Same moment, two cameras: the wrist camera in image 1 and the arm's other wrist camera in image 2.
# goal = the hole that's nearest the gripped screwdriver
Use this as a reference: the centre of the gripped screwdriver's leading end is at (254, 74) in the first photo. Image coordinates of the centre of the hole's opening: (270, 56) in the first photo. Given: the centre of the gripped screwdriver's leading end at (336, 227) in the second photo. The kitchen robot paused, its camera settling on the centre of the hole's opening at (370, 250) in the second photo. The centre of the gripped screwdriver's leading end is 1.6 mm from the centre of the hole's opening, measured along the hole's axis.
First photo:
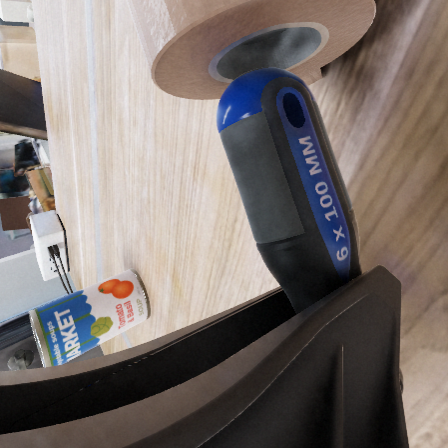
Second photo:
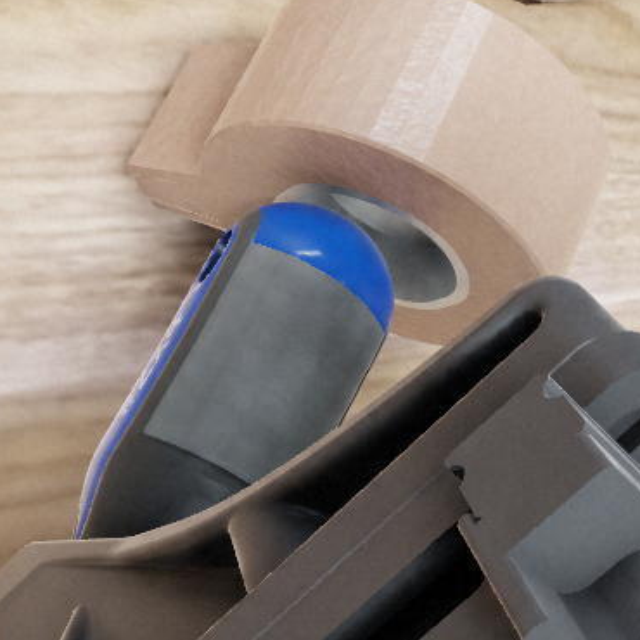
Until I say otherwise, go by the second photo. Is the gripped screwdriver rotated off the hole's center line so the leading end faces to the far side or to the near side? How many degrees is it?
0 deg
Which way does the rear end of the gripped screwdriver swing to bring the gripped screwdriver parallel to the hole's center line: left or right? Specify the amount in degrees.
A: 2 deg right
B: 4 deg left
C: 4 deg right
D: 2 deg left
A
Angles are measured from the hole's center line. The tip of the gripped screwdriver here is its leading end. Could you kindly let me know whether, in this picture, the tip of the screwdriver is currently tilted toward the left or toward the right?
The tip is tilted toward the right.
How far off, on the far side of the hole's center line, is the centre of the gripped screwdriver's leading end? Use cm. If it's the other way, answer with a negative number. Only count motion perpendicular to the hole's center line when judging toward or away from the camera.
-0.58
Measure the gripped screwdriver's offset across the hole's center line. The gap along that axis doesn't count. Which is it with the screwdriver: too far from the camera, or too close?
Too close to the camera, 5.8 mm.
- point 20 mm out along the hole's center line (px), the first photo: (291, 114)
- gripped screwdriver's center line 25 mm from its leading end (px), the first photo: (278, 144)
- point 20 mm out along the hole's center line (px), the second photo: (326, 341)
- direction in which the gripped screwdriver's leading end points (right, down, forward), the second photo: [0.42, -0.85, 0.31]
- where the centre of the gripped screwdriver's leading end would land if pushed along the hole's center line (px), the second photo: (339, 219)
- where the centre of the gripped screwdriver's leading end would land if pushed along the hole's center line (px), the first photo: (252, 69)
